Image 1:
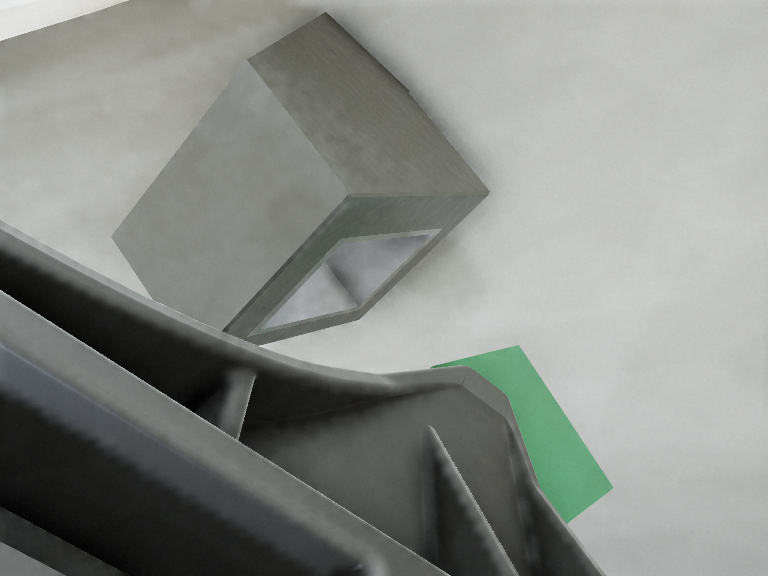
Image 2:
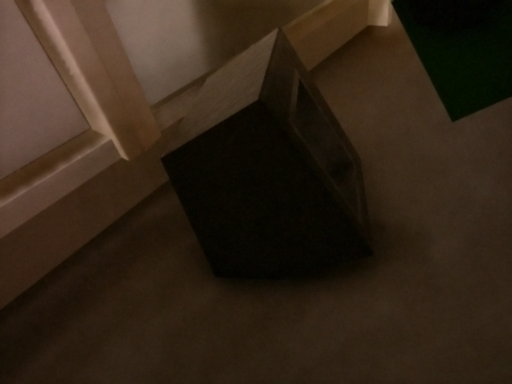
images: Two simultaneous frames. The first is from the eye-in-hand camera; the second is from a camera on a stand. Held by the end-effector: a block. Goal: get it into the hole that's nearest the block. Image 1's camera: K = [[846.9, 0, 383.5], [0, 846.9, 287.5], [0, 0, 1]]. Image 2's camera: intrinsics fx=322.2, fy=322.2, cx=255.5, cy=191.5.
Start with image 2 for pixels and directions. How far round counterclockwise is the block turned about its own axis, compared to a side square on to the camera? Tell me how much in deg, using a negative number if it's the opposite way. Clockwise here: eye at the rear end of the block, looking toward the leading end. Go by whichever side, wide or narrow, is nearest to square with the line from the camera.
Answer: +25

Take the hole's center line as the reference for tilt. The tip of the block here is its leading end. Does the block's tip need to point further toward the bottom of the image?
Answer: No

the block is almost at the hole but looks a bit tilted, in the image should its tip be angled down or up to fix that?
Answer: its tip should be angled up.

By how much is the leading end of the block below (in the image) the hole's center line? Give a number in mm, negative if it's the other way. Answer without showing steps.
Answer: -15.4

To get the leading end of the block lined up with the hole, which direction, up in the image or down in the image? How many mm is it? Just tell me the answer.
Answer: Down, 15.4 mm

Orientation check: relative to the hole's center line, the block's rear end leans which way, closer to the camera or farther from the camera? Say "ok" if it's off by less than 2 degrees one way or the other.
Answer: Closer
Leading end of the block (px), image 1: (434, 388)
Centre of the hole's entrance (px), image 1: (351, 279)
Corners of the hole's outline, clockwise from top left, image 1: (342, 243), (432, 233), (358, 306), (259, 329)
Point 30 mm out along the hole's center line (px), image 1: (427, 380)
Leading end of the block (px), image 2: (417, 48)
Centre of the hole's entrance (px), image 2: (329, 147)
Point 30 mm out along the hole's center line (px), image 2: (422, 105)
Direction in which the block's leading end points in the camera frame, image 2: [-0.74, 0.35, 0.57]
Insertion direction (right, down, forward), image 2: [-0.80, 0.34, 0.49]
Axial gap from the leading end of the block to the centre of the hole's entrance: 34.2 mm
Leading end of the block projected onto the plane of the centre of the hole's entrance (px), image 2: (310, 105)
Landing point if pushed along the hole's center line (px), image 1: (341, 262)
